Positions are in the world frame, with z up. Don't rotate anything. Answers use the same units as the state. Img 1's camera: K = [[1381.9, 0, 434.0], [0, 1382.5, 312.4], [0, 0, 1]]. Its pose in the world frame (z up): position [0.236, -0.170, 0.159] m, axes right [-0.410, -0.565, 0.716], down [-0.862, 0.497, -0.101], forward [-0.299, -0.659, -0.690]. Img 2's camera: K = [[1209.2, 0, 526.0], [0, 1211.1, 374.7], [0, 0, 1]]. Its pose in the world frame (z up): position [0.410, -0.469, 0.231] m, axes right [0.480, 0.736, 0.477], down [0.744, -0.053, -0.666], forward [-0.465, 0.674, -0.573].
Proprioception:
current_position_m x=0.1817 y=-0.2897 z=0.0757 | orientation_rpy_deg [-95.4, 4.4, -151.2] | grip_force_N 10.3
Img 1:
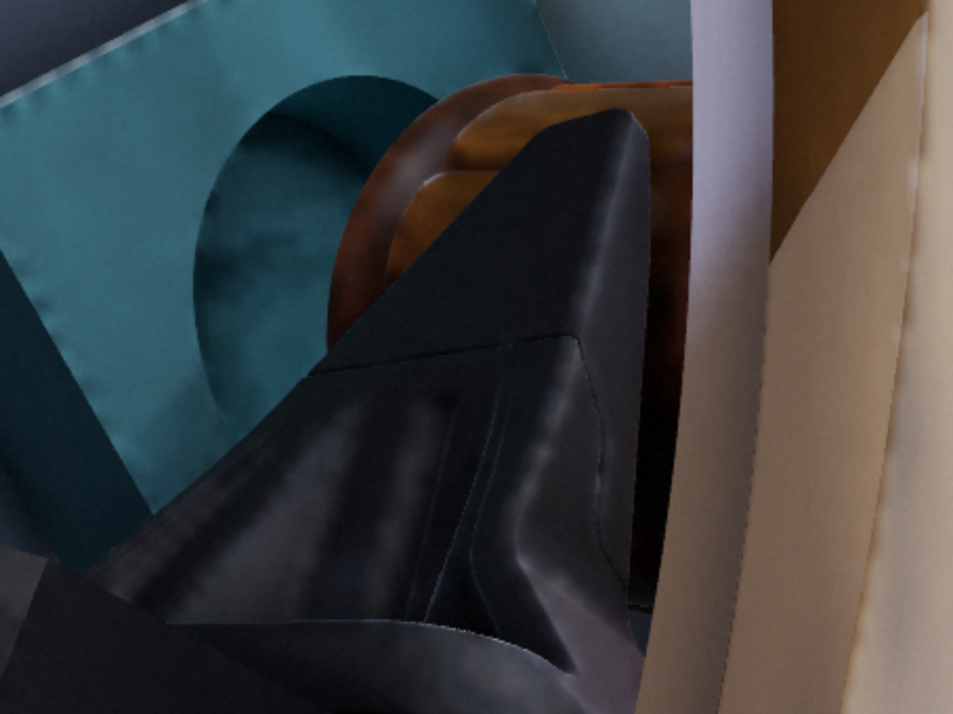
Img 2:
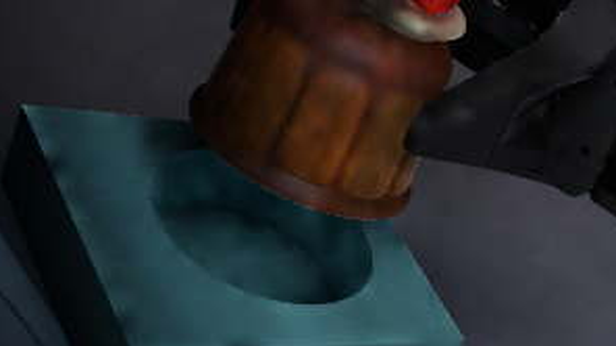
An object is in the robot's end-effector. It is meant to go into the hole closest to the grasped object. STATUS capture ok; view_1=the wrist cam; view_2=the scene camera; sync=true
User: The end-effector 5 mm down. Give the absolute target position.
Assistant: x=0.1817 y=-0.2897 z=0.0707
